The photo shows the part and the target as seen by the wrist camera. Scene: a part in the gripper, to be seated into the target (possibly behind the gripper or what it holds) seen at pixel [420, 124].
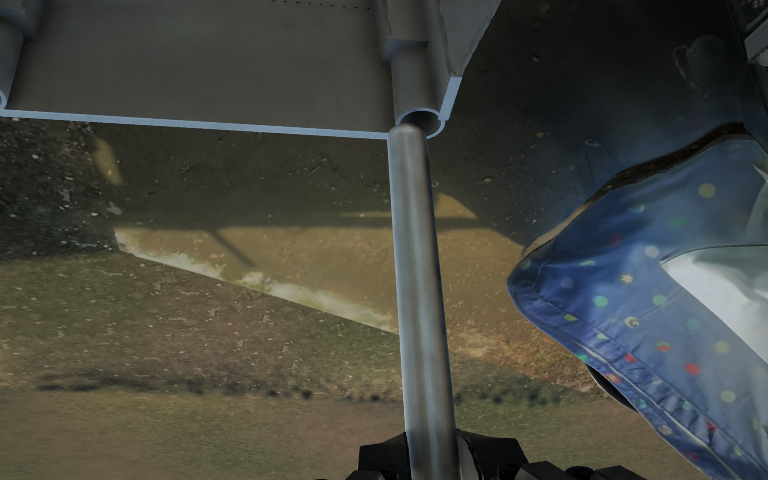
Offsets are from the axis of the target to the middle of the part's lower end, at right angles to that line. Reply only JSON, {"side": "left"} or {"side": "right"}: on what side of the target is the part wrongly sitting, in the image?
{"side": "left"}

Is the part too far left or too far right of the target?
left

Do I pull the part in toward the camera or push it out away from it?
Push it out away from the camera, 2.3 mm.

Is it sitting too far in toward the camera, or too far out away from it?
Too far in toward the camera

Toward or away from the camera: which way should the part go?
Away from the camera

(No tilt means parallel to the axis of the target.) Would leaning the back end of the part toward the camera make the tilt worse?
Yes
